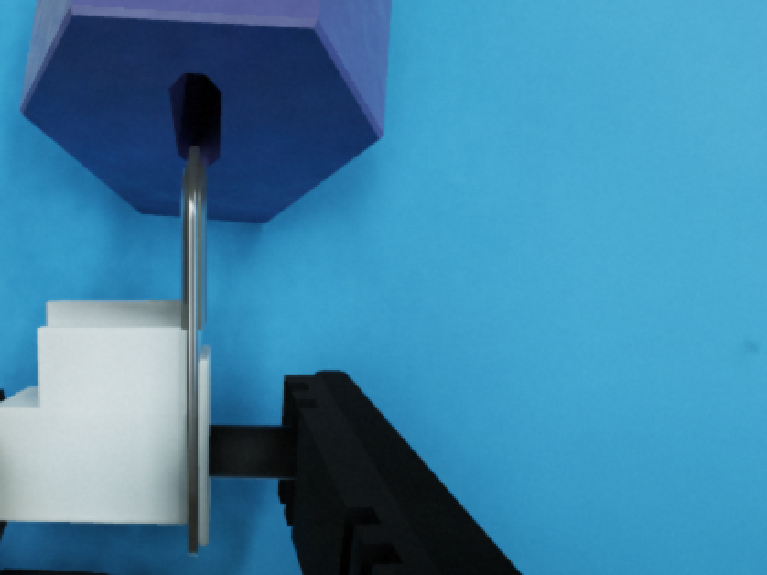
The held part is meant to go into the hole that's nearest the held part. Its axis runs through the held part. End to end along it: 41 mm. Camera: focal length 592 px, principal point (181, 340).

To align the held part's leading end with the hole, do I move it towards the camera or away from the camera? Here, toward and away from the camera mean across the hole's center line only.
away
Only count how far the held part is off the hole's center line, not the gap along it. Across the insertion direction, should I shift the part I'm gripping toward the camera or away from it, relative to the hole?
I should shift it away from the camera.
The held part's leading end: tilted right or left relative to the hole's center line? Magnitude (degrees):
left, 6°
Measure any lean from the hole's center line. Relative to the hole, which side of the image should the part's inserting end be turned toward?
Right
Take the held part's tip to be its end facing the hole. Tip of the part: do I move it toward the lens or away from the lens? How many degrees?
Away from the lens, 13°
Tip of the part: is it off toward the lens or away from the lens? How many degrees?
Toward the lens, 13°
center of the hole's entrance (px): (197, 126)
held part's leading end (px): (194, 149)
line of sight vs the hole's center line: 62°
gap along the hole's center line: 3.8 mm
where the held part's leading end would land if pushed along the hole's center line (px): (198, 115)
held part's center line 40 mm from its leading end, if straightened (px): (153, 541)
